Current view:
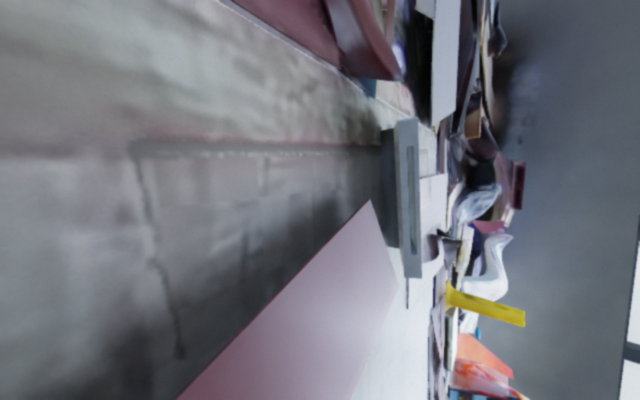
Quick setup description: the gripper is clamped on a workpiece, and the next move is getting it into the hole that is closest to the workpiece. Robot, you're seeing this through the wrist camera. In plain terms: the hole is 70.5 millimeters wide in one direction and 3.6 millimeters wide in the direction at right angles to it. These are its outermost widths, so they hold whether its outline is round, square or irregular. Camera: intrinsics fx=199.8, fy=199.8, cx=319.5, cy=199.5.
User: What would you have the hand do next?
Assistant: Tilt the workpiece's rear end 23 degrees right and 9 degrees to the near side, pivoting on its leading end. Turn it 11 degrees clockwise, as seen from its rear end. Move the workpiece 21 mm right and 22 mm to the near side. Then slide it straight in.
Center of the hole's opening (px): (412,203)
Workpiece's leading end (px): (385,244)
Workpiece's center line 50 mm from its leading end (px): (347,305)
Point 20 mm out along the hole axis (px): (417,212)
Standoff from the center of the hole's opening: 7 mm
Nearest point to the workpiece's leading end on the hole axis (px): (413,206)
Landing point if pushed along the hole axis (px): (385,240)
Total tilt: 25 degrees
